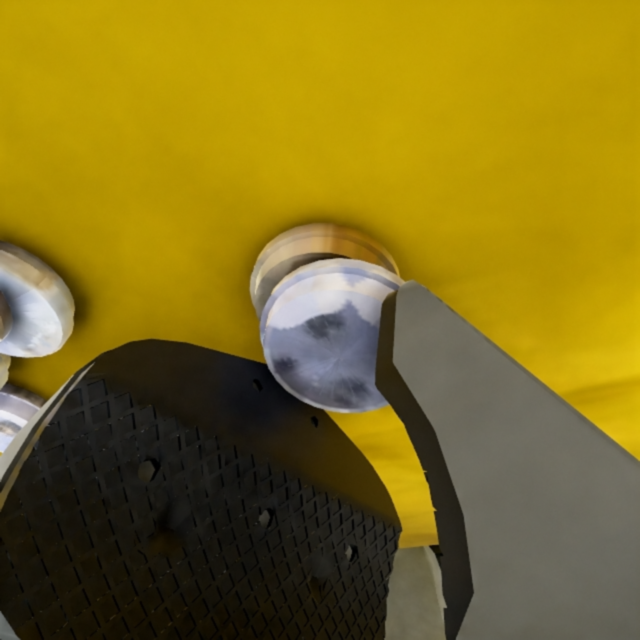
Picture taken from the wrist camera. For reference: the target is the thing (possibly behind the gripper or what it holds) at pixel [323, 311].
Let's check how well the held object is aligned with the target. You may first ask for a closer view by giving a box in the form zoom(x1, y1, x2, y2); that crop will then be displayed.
zoom(150, 110, 500, 460)
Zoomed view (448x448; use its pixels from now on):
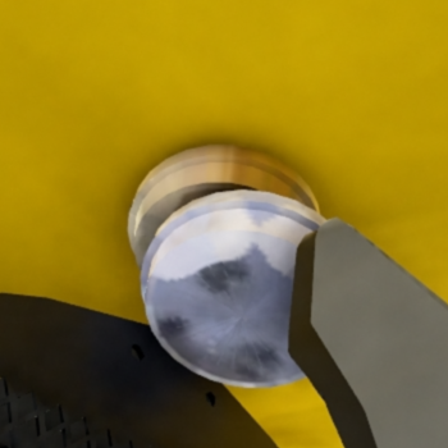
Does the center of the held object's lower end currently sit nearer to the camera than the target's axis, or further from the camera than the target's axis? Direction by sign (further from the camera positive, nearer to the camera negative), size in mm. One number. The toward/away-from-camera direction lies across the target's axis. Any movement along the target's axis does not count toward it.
0
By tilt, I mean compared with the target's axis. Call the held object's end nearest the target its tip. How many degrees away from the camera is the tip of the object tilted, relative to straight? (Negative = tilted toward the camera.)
7°
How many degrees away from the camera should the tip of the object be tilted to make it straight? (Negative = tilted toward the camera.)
-7°
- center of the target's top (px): (221, 257)
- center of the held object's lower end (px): (249, 282)
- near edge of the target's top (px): (226, 182)
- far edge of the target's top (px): (218, 318)
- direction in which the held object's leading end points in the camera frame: [0.16, -0.57, 0.80]
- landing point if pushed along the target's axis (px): (251, 257)
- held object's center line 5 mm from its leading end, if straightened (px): (248, 312)
